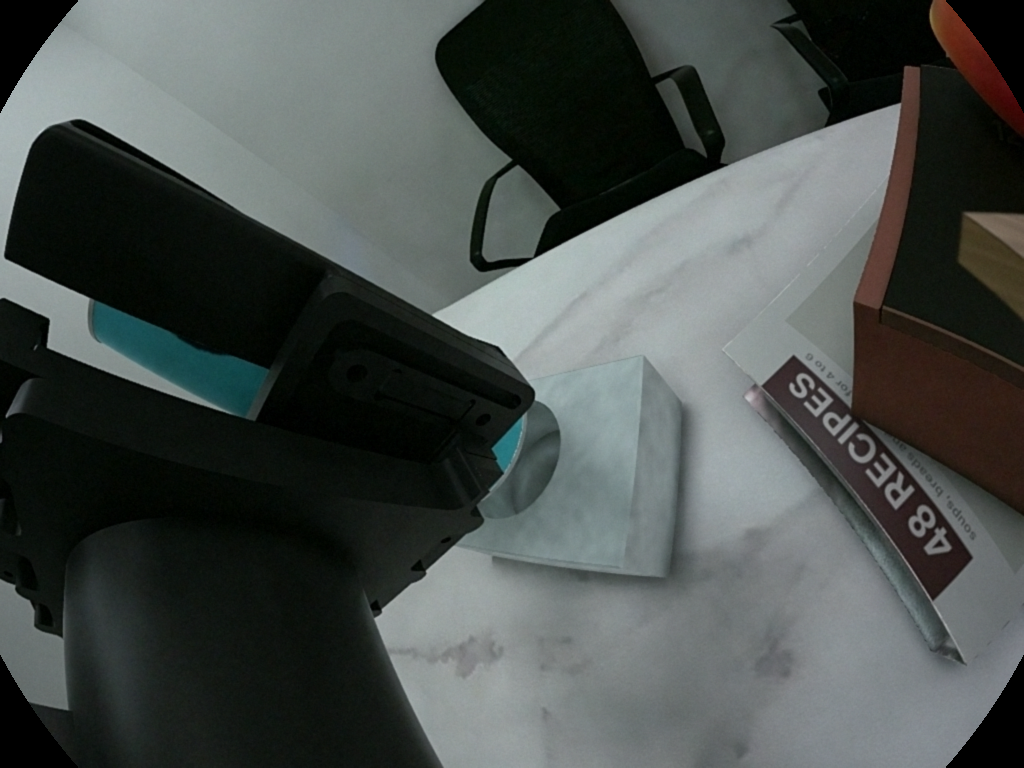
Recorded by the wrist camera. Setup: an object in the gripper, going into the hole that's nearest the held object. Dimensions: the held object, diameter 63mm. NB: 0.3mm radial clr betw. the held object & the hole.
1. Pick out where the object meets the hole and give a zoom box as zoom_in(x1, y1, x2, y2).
zoom_in(380, 310, 630, 560)
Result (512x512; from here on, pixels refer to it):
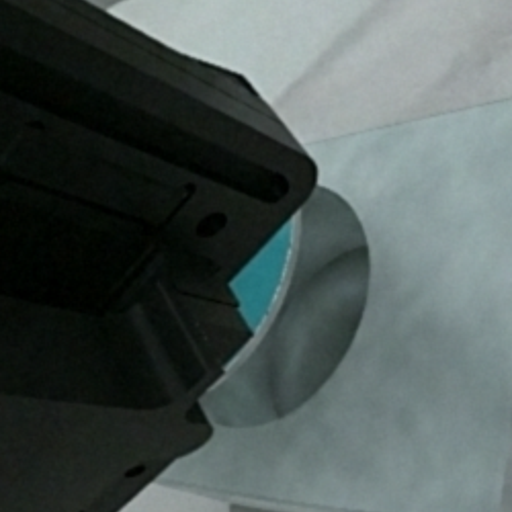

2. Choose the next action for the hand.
Tilt the object's tail end 2° toward the top of the picture, pivoting on its leading end. Move the object 0.7 mm toward the viewer. Then guide it straight in.
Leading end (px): [198, 267]
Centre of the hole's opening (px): [261, 300]
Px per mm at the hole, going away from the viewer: 2.8
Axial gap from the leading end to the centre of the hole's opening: 21.4 mm
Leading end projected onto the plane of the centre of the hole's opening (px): [260, 299]
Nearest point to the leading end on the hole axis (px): [199, 268]
